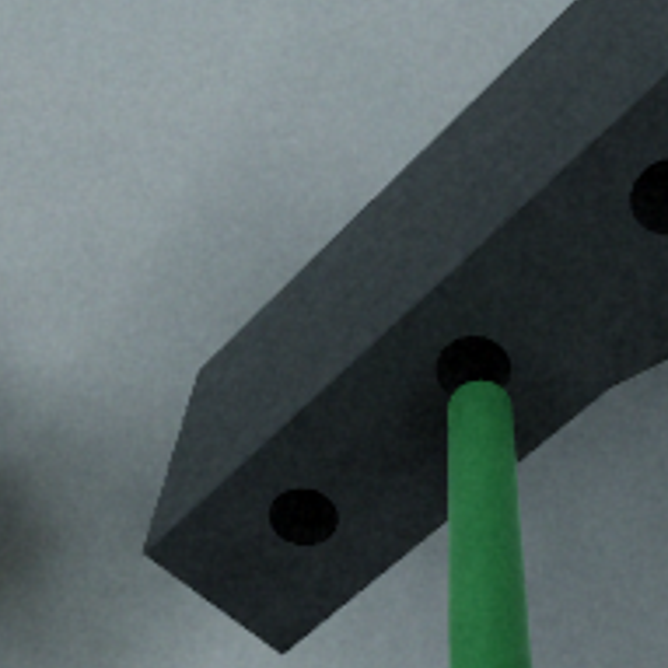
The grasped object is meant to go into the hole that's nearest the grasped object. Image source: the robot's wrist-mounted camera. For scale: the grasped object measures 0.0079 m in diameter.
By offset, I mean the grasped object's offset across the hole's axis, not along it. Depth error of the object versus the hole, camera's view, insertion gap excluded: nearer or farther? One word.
farther
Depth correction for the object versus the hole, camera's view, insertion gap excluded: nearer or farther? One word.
nearer
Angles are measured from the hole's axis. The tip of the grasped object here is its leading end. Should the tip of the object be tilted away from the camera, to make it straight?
No
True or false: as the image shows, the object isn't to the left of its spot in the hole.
True
